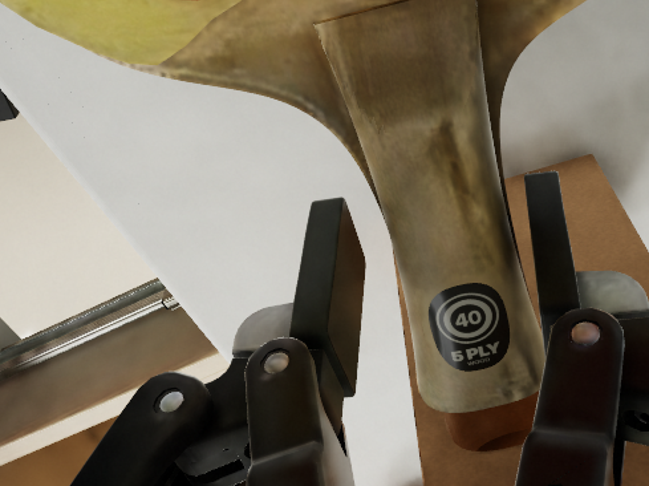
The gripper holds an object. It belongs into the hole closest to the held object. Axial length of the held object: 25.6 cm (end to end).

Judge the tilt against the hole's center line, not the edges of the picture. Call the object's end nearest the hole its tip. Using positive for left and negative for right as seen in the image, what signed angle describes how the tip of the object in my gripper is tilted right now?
4°

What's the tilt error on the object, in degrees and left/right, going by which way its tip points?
4° left

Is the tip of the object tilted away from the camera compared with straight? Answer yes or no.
yes

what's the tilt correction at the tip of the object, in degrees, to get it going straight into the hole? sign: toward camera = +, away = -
+5°

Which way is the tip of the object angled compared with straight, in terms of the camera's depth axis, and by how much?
Away from the camera, 5°

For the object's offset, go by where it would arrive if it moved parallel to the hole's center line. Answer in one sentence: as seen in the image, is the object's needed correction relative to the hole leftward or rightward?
Its needed correction is rightward.

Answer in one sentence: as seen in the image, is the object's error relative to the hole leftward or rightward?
Its error is leftward.

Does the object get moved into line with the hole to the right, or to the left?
right
